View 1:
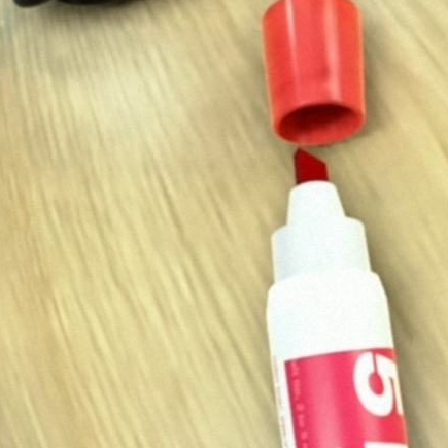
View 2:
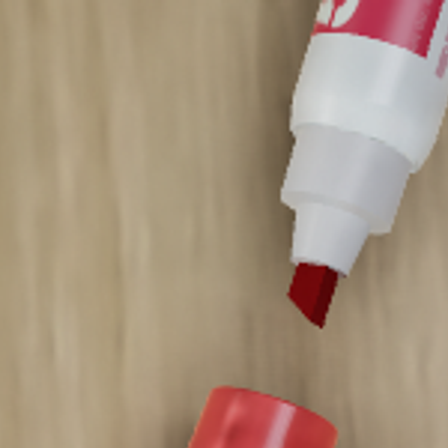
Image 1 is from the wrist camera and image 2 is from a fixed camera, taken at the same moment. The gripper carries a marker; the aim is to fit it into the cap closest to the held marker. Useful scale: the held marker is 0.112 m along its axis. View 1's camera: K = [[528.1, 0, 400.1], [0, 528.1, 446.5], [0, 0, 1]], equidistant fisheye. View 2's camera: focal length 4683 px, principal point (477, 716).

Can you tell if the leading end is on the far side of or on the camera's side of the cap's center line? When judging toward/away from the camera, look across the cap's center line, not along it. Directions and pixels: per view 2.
camera's side
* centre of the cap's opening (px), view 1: (318, 124)
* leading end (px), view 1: (303, 151)
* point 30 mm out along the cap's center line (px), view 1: (334, 298)
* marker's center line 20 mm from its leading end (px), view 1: (317, 280)
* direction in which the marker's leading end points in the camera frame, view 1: [-0.13, -0.99, -0.10]
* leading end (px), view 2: (307, 324)
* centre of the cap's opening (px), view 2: (275, 410)
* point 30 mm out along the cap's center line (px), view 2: (358, 160)
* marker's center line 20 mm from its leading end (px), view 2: (359, 154)
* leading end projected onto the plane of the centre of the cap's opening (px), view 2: (282, 399)
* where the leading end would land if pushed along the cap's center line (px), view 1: (300, 102)
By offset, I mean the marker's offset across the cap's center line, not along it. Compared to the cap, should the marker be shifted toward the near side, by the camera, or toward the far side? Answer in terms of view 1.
Toward the far side, 7.6 mm.
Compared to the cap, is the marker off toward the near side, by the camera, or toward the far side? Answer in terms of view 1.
Toward the near side, 7.6 mm.
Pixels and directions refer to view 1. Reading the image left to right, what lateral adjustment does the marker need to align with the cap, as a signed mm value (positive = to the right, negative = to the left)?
+2.6 mm
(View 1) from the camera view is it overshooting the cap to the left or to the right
to the left
